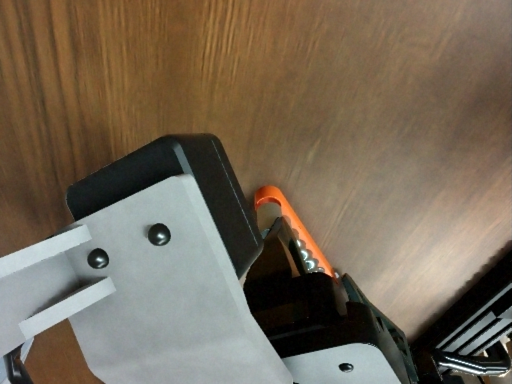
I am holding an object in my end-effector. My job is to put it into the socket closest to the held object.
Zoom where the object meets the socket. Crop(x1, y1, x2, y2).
crop(220, 170, 320, 270)
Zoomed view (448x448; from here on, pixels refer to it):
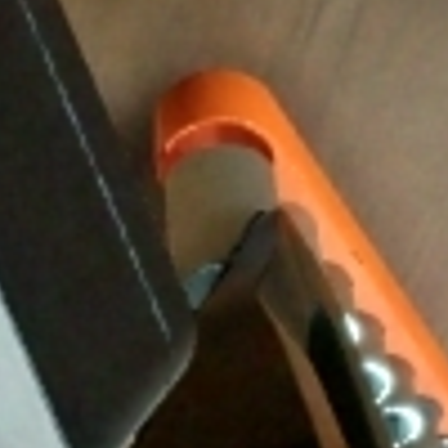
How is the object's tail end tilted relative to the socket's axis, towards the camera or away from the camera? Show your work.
Leading end at [220, 178]
10 mm back along its center line: [225, 233]
If it were straight, that would be at [224, 228]
The difference has a component of 5.6 px away from the camera
At about 5.12 px/mm, that's 5.6 / 5.12 = 1.1 mm
Its tail end leans asin(1.1 / 10) = 6° that way, so its leading end points towards the camera
Answer: away
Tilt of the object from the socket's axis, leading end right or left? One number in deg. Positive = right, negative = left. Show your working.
Leading end at [220, 178]
10 mm back along its center line: [225, 233]
If it were straight, that would be at [224, 228]
The difference has a component of 0.5 px right
At about 7.24 px/mm, that's 0.5 / 7.24 = 0.1 mm
Its tail end leans asin(0.1 / 10) = 1° that way, so its leading end points left
Answer: -1
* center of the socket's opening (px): [218, 165]
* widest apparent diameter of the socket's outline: 111 px
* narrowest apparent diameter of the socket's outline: 81 px
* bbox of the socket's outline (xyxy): [163, 123, 273, 205]
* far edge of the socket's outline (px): [222, 205]
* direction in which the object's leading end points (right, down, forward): [-0.05, -0.72, 0.70]
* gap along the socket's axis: 2.8 mm
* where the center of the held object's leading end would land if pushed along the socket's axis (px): [218, 165]
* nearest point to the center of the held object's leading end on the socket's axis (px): [219, 178]
